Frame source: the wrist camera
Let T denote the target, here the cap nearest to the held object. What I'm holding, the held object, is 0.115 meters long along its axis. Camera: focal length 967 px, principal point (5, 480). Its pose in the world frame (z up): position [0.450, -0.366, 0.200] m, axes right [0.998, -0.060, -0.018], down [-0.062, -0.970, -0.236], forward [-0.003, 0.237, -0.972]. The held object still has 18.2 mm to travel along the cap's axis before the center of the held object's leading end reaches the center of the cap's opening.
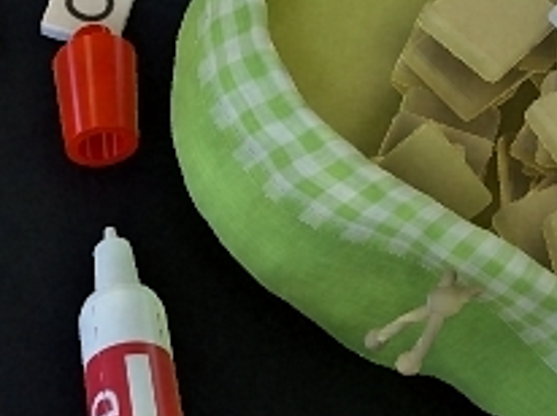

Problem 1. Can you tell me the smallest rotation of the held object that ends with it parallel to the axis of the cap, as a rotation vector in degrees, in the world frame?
[16, 0, 0]
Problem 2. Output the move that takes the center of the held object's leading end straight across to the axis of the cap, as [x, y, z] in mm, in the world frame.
[-0.4, 0.0, 3.5]
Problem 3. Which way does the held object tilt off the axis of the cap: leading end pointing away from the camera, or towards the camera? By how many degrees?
16° away
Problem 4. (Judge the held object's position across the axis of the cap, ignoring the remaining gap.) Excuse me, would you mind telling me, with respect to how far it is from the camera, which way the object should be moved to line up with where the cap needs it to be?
Nearer the camera
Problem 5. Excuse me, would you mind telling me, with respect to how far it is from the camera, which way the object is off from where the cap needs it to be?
Too far from the camera
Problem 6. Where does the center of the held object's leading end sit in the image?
(109, 229)
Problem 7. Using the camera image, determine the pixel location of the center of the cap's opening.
(102, 146)
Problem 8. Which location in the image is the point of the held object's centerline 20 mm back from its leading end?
(119, 299)
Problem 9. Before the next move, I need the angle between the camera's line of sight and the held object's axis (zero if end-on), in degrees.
46
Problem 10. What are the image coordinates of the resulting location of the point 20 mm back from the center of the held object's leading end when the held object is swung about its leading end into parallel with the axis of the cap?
(117, 313)
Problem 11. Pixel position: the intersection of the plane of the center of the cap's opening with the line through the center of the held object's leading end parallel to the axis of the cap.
(102, 155)
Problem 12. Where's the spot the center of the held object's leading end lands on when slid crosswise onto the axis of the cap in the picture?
(109, 221)
